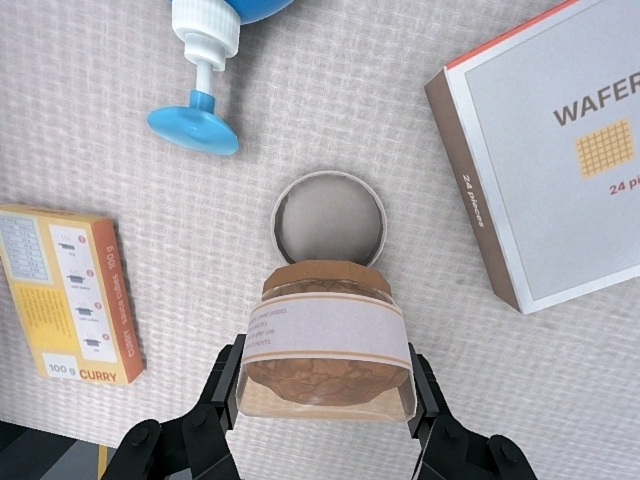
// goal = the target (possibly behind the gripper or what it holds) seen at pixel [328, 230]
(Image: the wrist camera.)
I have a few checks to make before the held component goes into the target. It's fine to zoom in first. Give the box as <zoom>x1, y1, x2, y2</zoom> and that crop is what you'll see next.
<zoom>190, 110, 540, 460</zoom>
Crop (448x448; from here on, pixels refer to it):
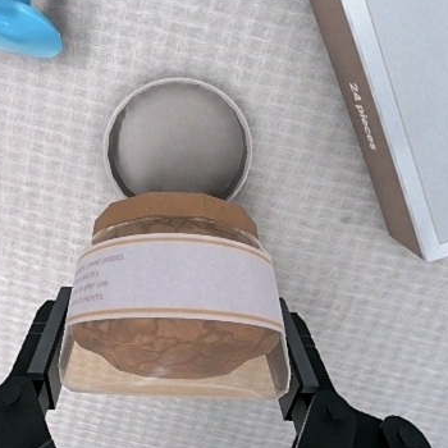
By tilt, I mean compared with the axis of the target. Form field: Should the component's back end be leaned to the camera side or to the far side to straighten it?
The back end should be leaned 39° to the camera side.
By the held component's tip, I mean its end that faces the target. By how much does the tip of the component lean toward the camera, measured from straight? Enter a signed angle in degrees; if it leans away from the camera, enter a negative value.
39°
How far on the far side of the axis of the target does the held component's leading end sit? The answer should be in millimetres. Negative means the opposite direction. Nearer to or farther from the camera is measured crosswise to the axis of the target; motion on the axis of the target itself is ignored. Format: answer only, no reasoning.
31
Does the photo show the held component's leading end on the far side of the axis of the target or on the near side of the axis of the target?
Far side
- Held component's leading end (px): (174, 232)
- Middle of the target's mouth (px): (176, 154)
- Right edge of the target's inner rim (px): (247, 157)
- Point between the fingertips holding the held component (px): (171, 297)
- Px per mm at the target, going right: 1.8
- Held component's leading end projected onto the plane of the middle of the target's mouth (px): (175, 206)
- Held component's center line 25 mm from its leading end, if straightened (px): (173, 260)
